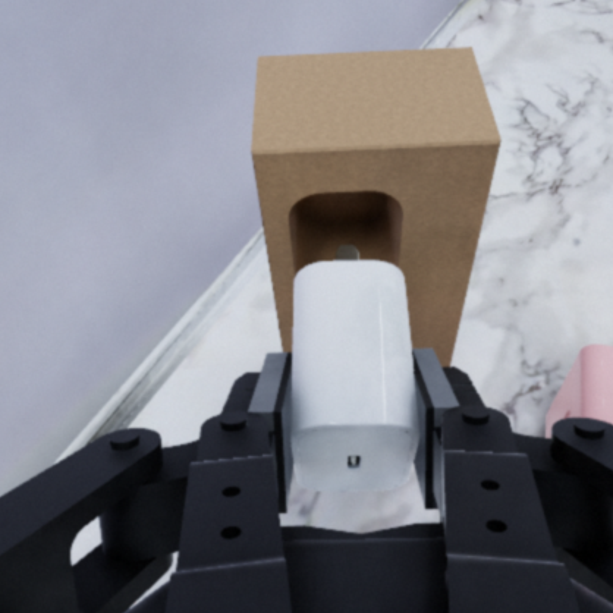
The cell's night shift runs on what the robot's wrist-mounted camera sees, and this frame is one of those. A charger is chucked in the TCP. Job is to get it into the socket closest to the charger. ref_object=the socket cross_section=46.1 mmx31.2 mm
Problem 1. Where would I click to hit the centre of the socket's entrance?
(346, 251)

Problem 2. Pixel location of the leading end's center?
(346, 260)

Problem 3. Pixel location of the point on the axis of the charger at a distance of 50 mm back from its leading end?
(352, 430)

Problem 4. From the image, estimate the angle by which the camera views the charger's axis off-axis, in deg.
52°

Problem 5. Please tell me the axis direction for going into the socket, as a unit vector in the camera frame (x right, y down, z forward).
[-0.03, -0.78, 0.63]

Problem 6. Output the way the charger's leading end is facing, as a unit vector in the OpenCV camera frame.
[-0.01, -0.81, 0.58]

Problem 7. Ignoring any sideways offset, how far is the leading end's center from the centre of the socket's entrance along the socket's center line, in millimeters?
6 mm

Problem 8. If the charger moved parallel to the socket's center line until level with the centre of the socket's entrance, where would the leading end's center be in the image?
(345, 243)

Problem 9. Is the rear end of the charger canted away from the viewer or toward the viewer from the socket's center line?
away

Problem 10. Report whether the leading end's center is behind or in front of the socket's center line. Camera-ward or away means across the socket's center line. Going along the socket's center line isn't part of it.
in front

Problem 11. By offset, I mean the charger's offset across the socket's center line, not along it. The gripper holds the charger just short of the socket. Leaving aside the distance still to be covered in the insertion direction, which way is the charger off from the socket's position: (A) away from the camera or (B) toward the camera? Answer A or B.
B

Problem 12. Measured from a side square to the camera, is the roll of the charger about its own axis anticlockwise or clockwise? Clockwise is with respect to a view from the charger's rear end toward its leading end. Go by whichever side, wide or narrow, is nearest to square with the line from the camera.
clockwise

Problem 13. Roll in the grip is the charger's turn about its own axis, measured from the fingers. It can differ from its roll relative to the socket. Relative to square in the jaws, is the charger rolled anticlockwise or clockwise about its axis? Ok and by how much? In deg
clockwise, 1°

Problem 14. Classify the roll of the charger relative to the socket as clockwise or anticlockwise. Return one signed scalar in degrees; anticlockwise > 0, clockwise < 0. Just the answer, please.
-1

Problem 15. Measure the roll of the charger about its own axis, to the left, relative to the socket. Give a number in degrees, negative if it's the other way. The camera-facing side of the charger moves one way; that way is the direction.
-1

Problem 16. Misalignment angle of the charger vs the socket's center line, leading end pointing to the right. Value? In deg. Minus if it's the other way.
1
